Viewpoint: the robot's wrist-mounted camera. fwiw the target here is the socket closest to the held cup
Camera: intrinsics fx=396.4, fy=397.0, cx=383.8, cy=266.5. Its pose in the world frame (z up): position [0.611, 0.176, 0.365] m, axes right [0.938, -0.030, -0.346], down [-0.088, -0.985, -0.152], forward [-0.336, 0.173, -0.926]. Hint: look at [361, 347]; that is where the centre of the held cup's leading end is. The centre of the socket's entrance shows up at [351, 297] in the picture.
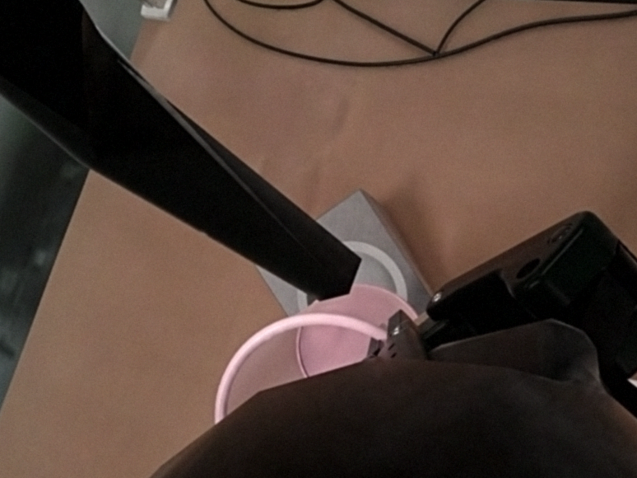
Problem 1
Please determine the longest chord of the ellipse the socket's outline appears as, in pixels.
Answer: 93 px
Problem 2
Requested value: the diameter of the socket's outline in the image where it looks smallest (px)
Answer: 89 px
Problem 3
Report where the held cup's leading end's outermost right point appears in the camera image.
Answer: [427, 348]
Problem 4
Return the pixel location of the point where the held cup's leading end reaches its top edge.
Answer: [361, 282]
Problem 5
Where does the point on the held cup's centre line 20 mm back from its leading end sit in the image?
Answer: [356, 358]
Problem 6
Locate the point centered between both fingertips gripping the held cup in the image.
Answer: [403, 336]
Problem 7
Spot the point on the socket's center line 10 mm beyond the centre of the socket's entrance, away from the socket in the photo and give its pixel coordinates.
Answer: [348, 299]
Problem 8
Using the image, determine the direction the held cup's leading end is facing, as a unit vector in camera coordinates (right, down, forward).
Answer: [0.09, -0.13, 0.99]
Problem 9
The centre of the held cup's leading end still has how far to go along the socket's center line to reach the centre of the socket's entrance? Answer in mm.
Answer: Can't tell exactly from this far: probably 94 to 131 mm. A closer look would settle it.
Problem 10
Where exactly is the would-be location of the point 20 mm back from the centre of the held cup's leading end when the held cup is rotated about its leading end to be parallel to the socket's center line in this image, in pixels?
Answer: [355, 356]
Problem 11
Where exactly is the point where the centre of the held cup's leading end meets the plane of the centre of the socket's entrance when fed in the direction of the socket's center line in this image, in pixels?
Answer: [384, 314]
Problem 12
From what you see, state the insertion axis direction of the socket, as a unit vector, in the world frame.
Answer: [-0.20, 0.24, -0.95]
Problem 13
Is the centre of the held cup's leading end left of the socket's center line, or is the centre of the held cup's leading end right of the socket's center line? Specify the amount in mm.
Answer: right, 30 mm
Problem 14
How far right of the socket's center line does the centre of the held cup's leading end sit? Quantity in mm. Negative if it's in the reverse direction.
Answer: 30
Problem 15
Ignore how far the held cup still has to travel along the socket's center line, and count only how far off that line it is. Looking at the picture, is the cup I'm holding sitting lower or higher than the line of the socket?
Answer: lower
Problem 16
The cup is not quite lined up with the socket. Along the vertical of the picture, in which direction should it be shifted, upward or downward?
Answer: Upward
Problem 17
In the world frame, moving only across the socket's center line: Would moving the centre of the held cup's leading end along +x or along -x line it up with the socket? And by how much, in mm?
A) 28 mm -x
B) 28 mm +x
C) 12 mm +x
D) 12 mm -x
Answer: A
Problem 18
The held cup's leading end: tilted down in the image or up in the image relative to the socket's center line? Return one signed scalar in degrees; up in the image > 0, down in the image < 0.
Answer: 3
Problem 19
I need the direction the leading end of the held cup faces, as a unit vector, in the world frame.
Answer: [-0.24, 0.29, -0.93]
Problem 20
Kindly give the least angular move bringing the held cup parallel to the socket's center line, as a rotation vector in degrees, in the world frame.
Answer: [-3, -2, 0]
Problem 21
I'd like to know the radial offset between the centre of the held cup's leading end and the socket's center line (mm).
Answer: 34 mm
